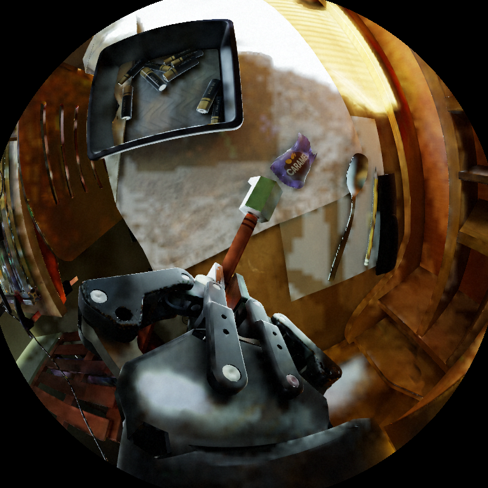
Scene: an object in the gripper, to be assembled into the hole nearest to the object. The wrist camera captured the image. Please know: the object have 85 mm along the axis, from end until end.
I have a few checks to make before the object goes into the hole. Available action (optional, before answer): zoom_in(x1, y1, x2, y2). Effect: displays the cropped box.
zoom_in(200, 180, 300, 280)
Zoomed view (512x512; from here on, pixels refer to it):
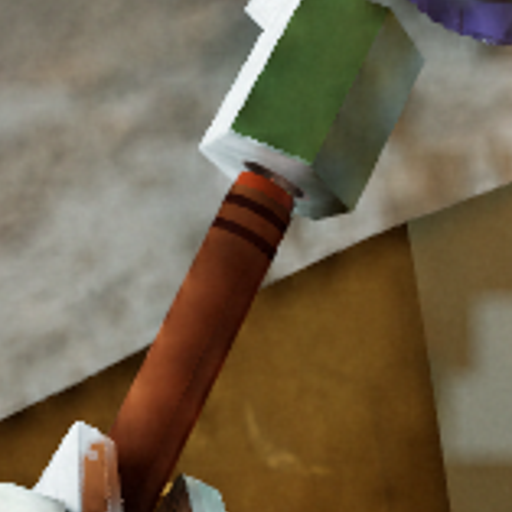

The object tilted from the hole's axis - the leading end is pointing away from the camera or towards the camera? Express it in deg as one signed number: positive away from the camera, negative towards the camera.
+4

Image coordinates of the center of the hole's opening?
(274, 179)

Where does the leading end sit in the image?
(269, 186)

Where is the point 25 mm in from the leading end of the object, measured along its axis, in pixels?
(208, 312)

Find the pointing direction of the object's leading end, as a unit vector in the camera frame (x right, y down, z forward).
[0.42, -0.88, 0.22]

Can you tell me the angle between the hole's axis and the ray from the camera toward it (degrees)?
71

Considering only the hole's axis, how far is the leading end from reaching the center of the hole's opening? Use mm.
2 mm

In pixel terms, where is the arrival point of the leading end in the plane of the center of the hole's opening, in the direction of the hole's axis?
(274, 176)
